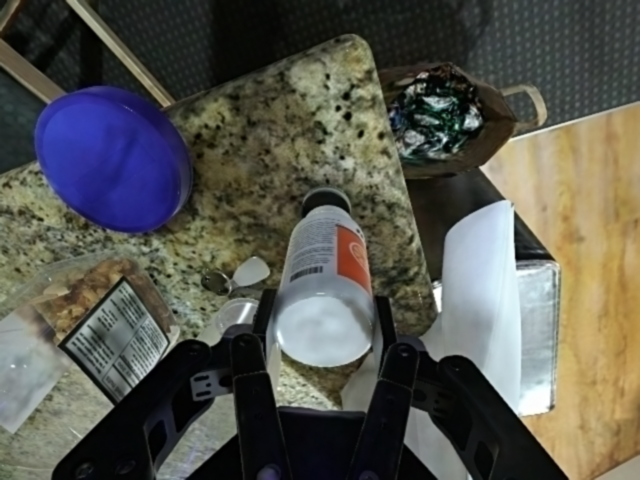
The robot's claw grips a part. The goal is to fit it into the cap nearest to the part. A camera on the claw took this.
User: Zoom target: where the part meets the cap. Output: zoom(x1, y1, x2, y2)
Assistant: zoom(240, 130, 510, 400)
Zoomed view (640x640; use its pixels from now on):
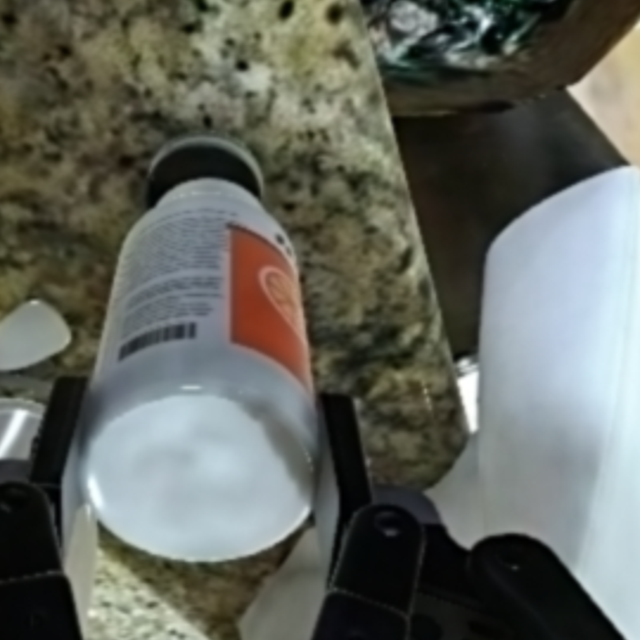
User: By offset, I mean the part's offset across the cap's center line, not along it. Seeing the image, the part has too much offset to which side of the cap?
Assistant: The right
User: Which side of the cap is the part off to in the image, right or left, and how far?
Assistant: Right, 3.7 mm
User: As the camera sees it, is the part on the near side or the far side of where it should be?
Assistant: the near side
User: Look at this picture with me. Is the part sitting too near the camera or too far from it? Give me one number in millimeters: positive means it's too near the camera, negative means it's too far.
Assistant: +4.0 mm
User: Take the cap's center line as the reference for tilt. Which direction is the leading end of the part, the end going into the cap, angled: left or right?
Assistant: left
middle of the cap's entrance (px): (202, 200)
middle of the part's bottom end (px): (208, 233)
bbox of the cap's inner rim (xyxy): [147, 149, 258, 247]
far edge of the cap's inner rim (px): (195, 247)
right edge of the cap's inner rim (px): (257, 209)
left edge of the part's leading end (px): (149, 224)
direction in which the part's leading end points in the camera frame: [0.04, -0.51, 0.86]
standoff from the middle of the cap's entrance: 28.5 mm
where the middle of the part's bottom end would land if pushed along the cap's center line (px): (215, 191)
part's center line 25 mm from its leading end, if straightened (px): (202, 276)
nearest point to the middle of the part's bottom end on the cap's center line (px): (195, 242)
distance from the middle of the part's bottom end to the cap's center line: 5.5 mm
